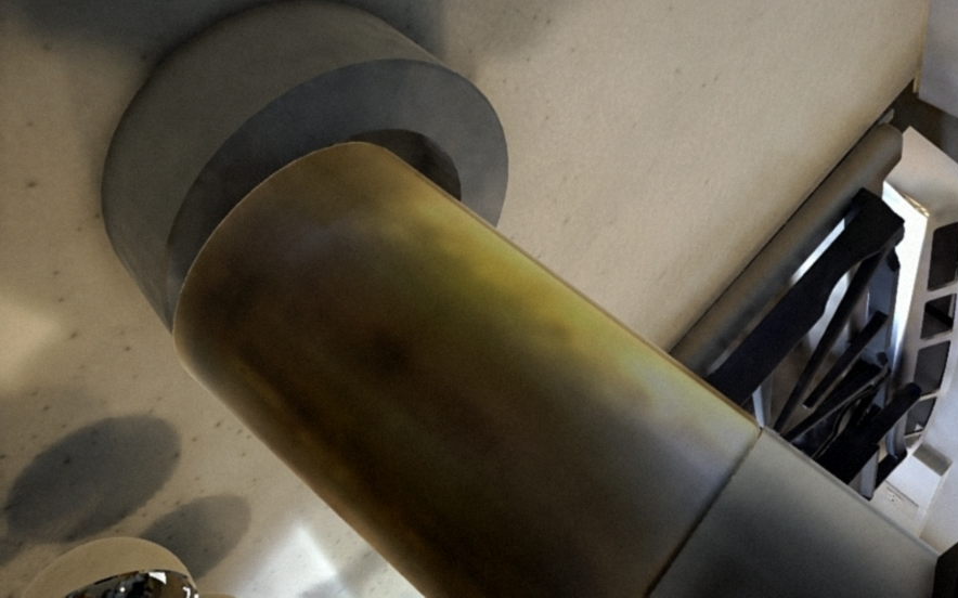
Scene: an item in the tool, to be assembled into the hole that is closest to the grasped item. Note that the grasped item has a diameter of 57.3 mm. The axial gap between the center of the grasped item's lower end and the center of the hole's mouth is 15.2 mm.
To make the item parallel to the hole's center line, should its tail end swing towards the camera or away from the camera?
towards

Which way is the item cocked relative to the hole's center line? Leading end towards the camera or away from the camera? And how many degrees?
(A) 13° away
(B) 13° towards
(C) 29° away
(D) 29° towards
B

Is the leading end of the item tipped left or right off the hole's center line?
left

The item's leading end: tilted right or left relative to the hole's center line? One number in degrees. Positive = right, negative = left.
-6

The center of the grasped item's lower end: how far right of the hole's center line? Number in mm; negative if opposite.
-13

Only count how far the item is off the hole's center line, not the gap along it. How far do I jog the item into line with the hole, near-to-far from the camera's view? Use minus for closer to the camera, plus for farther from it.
+24 mm

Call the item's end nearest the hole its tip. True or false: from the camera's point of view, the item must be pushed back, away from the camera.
True
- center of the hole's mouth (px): [361, 240]
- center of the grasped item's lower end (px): [299, 262]
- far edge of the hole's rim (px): [410, 296]
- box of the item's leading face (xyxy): [169, 139, 401, 378]
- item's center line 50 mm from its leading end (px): [487, 418]
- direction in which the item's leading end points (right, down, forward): [-0.77, -0.56, 0.30]
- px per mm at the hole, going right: 4.3
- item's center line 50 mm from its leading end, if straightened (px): [447, 426]
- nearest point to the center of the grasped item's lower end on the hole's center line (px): [396, 275]
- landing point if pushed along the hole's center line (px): [263, 223]
